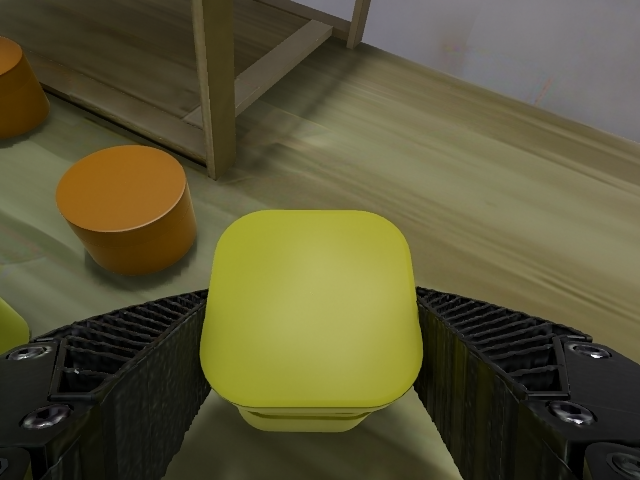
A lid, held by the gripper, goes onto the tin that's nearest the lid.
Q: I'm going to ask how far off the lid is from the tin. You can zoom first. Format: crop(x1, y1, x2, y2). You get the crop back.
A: crop(150, 100, 530, 480)
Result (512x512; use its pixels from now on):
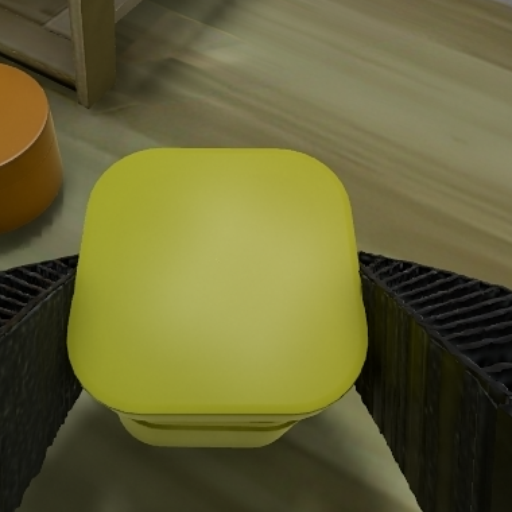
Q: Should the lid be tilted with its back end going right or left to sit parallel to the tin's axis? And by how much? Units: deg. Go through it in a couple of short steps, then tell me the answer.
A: Bottom at (219, 281)
10 mm back along its center line: (218, 264)
If it were straight, that would be at (224, 259)
The difference has a component of 4.0 px left
At about 5.05 px/mm, that's 4.0 / 5.05 = 0.8 mm
Its back end leans asin(0.8 / 10) = 5° that way, so its bottom points right
So: right, 5°
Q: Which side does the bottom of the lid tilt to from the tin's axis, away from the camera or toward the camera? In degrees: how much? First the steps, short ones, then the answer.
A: If it were straight, the lid would be seen about 26° from end-on
It's seen about 20° from end-on
Its back end leans 26 - 20 = 6° toward the camera, so its bottom points away from the camera
So: away, 6°
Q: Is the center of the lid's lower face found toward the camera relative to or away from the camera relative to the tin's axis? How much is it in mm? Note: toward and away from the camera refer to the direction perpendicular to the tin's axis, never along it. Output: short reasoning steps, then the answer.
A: Bottom at (219, 281), tin at (218, 313)
Gap along the axis ≈ 28.5 mm
Pushed straight on, it lands at (208, 328)
Its miss has a component of 17.1 px toward the camera
Scale that way ≈ 3.65 px/mm
Offset = 17.1 / 3.65 = 4.7 mm
So: toward, 4.7 mm
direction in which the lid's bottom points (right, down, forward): [-0.01, 0.50, 0.86]
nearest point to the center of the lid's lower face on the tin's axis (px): (230, 264)
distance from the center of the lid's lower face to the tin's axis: 4.9 mm
